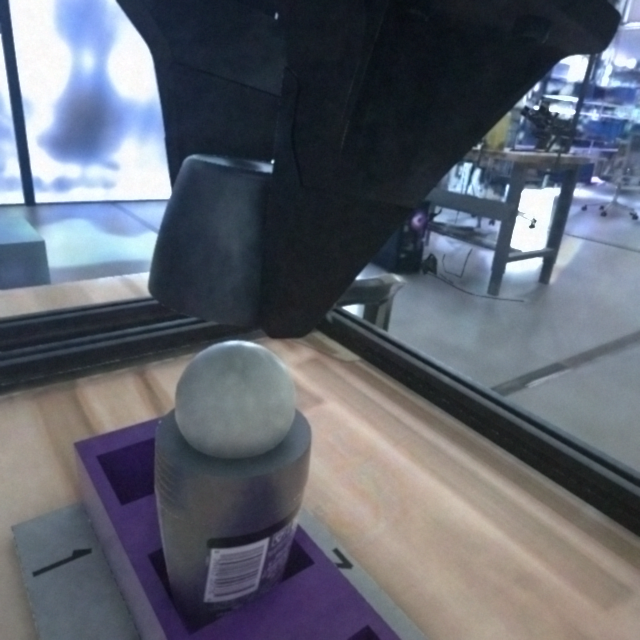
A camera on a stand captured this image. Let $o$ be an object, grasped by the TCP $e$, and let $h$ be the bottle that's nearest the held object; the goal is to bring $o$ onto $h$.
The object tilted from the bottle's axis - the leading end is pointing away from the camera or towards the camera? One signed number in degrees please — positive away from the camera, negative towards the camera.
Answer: -1

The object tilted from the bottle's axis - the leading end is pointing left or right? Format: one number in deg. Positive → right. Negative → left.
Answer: -5

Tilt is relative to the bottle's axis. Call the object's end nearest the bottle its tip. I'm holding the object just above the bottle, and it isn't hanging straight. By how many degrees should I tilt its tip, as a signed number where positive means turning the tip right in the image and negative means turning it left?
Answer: 5°

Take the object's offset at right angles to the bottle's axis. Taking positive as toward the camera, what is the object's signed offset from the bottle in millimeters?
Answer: +3 mm
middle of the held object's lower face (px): [241, 292]
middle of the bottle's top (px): [237, 347]
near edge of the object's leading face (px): [242, 327]
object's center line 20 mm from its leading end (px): [250, 213]
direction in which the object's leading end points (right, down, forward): [-0.16, 0.92, 0.35]
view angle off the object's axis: 71 degrees

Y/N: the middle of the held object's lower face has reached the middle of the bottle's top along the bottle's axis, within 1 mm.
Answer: no
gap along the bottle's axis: 17 mm
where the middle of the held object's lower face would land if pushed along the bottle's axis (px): [241, 352]
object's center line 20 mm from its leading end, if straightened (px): [243, 213]
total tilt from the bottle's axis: 5 degrees
